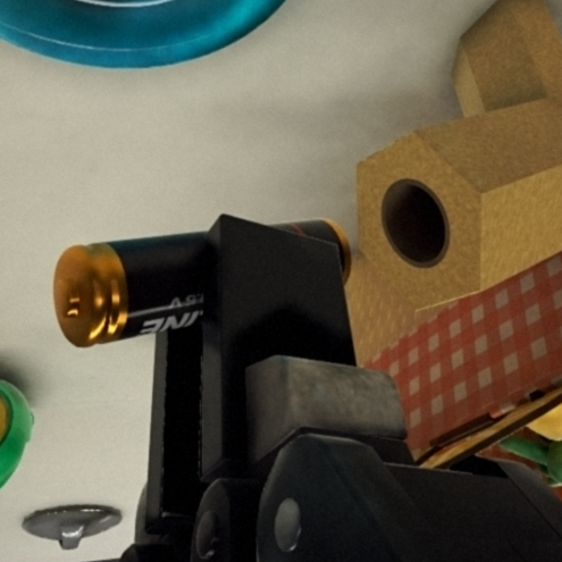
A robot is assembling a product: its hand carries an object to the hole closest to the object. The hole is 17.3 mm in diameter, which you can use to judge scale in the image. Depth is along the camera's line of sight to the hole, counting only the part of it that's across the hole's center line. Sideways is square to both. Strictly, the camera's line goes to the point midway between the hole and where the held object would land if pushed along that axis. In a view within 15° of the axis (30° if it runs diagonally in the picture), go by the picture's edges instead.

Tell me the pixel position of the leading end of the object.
(327, 255)

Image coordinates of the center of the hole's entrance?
(414, 223)

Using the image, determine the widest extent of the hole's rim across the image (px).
81 px

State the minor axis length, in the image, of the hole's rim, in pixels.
56 px

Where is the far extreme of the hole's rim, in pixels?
(388, 233)

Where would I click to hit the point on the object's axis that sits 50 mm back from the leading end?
(62, 299)

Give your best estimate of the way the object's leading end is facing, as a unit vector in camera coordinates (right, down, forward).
[0.72, 0.00, 0.70]

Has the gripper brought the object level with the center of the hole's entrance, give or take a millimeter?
no

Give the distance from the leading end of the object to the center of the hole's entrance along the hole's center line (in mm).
28.2 mm

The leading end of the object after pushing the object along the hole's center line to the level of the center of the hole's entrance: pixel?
(426, 219)

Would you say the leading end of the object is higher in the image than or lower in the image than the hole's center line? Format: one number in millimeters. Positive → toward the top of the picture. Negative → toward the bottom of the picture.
0.0

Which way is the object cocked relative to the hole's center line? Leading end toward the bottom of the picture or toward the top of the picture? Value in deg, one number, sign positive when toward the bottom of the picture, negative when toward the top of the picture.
8

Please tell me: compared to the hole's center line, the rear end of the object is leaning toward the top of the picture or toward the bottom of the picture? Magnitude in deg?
up, 8 degrees

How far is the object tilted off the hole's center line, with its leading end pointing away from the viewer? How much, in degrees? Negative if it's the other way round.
5

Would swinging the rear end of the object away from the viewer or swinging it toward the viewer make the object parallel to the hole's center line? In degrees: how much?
away, 5 degrees

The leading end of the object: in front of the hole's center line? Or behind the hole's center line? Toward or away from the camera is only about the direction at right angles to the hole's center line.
in front
